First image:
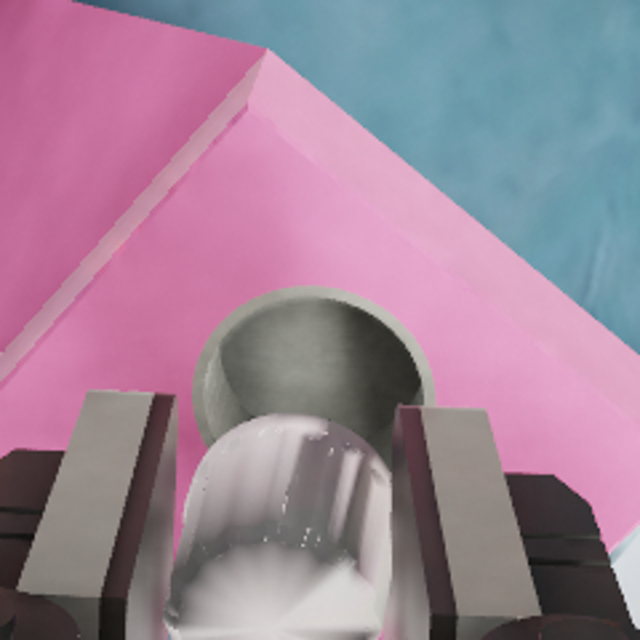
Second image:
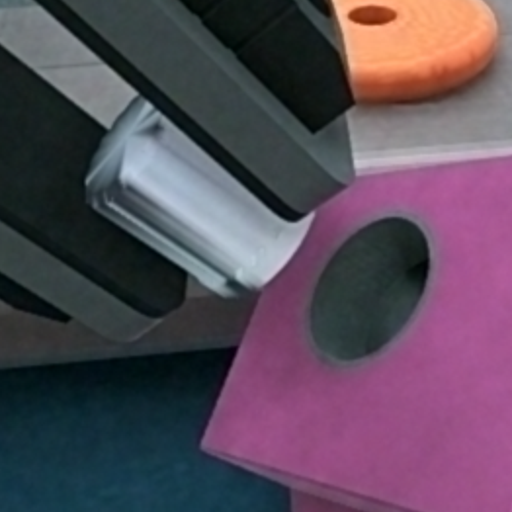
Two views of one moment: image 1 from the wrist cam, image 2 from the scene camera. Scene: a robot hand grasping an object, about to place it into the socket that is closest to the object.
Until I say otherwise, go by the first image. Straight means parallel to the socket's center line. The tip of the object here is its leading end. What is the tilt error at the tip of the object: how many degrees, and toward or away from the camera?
3° away from the camera
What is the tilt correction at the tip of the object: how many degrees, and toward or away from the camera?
3° toward the camera
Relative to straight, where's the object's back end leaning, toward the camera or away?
It's leaning toward the camera.
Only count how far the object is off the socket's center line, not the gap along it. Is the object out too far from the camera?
Yes
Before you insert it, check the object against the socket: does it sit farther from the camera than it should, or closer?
Farther
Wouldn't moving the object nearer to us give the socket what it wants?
Yes
